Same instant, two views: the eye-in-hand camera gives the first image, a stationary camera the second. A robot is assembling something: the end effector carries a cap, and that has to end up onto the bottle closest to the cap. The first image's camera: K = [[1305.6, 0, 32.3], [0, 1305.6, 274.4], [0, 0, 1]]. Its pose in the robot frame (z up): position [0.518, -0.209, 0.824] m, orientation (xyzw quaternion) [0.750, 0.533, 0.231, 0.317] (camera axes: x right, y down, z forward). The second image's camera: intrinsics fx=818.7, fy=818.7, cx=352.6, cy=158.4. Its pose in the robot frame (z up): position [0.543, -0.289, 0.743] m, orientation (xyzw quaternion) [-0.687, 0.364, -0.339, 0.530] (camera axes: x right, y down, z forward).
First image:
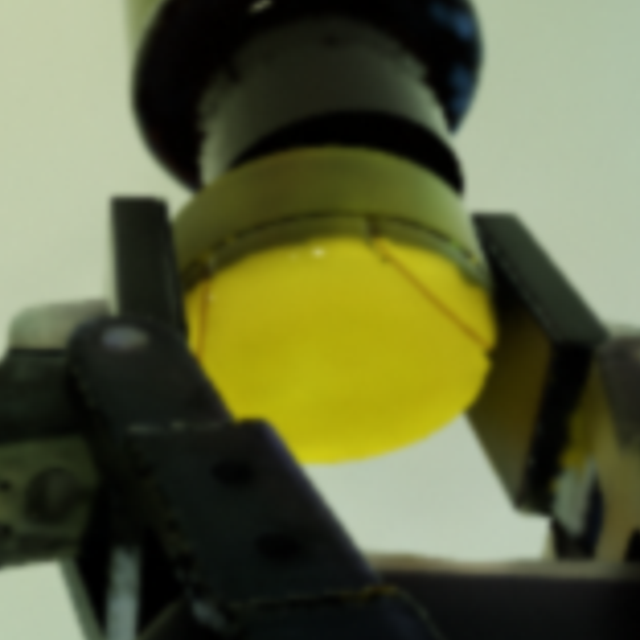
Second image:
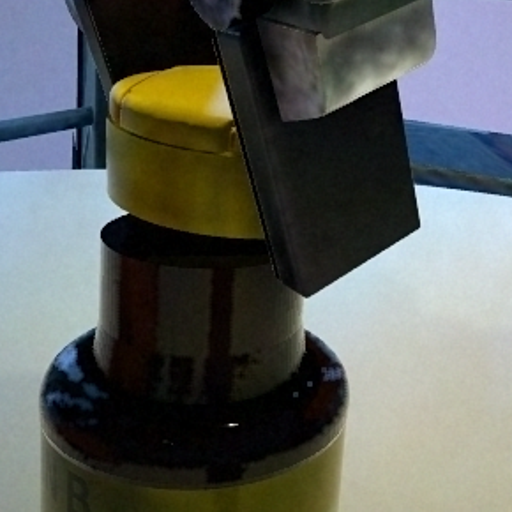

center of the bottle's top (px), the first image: (334, 208)
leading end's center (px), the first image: (313, 266)
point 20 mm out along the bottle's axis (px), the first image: (363, 324)
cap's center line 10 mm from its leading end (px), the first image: (321, 325)
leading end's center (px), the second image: (238, 192)
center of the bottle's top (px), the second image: (206, 233)
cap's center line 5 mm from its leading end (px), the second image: (241, 161)
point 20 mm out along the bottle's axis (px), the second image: (212, 108)
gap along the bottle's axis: 7.2 mm
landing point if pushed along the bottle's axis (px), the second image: (236, 236)
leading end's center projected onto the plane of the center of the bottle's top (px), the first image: (304, 226)

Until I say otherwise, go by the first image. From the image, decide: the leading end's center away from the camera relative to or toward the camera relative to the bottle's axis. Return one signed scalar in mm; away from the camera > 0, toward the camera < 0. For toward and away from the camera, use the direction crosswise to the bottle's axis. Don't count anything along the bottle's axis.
2.1

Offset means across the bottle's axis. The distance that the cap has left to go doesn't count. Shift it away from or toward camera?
Toward

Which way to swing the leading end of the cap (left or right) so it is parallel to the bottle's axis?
left

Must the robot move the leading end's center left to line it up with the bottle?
no

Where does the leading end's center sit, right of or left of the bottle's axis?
left

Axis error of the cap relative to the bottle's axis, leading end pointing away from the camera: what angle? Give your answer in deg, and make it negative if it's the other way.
1
